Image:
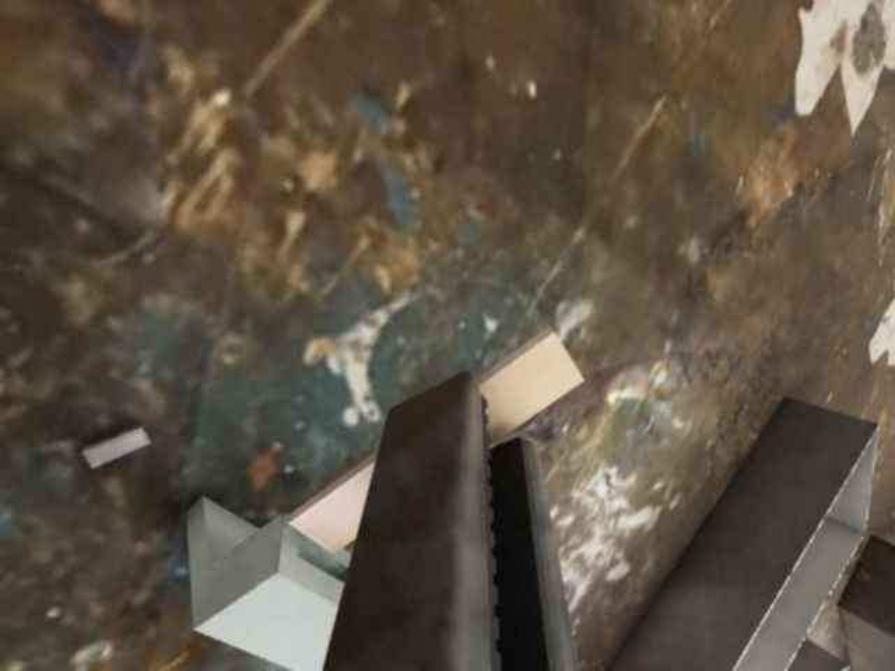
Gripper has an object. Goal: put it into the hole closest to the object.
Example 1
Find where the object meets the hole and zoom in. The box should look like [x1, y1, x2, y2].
[190, 451, 410, 671]
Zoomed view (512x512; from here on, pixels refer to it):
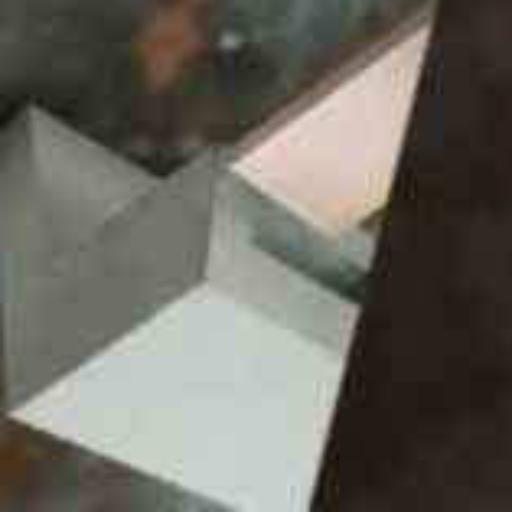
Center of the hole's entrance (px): (312, 259)
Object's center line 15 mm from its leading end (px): (395, 115)
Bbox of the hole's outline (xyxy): [249, 202, 369, 313]
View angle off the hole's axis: 56°
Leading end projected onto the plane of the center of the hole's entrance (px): (255, 213)
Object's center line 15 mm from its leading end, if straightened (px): (394, 116)

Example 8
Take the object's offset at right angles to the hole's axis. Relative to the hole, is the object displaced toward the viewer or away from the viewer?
Toward the viewer

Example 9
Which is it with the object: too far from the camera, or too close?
Too close to the camera, 4.6 mm.

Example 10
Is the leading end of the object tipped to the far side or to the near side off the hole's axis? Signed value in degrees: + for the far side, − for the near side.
-1

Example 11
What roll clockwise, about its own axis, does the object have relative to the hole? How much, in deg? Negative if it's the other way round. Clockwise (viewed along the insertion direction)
+1
